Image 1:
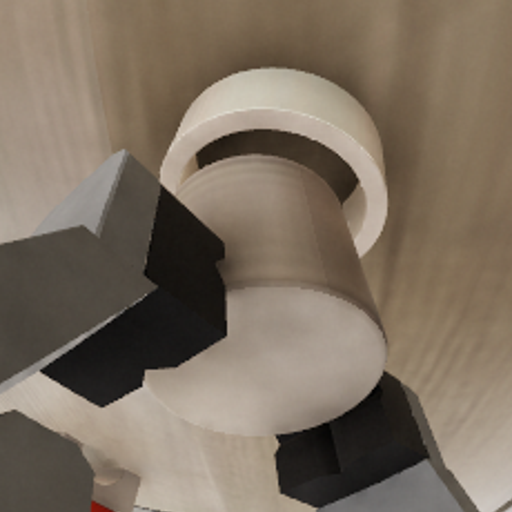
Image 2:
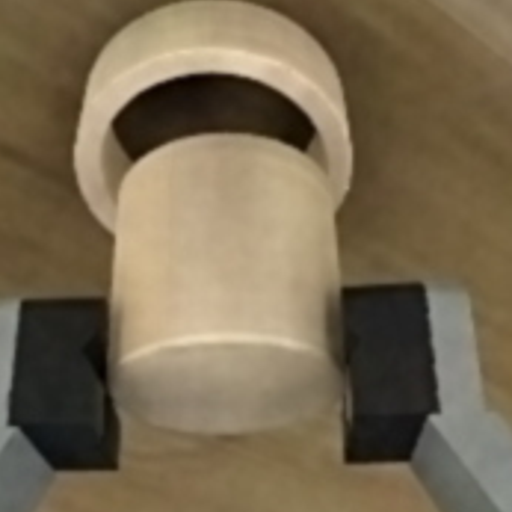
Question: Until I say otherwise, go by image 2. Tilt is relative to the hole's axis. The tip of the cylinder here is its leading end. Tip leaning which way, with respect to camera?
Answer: Toward the camera.
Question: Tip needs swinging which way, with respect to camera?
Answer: Away from the camera.
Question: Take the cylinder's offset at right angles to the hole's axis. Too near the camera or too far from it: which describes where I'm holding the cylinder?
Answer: Too near the camera.
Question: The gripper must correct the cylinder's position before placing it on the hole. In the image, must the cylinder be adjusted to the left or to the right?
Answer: To the left
